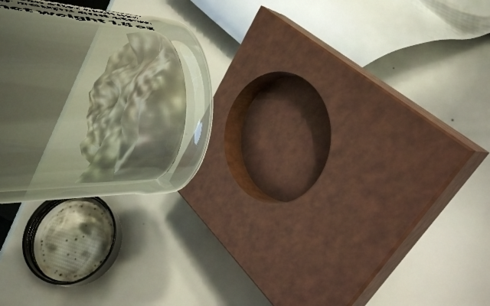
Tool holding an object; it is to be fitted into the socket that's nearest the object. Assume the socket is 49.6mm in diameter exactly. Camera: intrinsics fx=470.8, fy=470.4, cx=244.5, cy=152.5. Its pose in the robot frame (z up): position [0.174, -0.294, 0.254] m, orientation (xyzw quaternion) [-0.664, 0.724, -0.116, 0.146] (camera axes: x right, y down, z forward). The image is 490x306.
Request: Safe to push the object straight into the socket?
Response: Not yet. Tilt the object's rear end 4 degrees toward the top of the picture and 13 degrees toward the viewer, pivoting on its leading end. Shift the object 5.9 mm toward the bottom of the picture and 3.1 mm away from the viewer. Then slide it straight in.

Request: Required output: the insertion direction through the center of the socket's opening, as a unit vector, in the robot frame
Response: [0.20, -0.62, -0.76]

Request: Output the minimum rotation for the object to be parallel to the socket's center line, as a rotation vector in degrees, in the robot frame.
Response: [13, 1, 3]

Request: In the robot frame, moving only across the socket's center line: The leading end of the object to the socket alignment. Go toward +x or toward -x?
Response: -x

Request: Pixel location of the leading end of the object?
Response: (170, 107)

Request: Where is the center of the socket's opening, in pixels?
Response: (272, 137)

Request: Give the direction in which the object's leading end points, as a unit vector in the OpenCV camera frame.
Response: [0.81, -0.02, 0.59]

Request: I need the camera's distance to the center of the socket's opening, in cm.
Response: 17.7 cm

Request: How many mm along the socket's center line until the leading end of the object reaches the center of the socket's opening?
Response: 53.6 mm

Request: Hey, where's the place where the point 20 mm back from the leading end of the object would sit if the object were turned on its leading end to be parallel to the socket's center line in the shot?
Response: (109, 99)

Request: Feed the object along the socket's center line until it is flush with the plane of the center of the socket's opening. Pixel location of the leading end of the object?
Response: (281, 122)
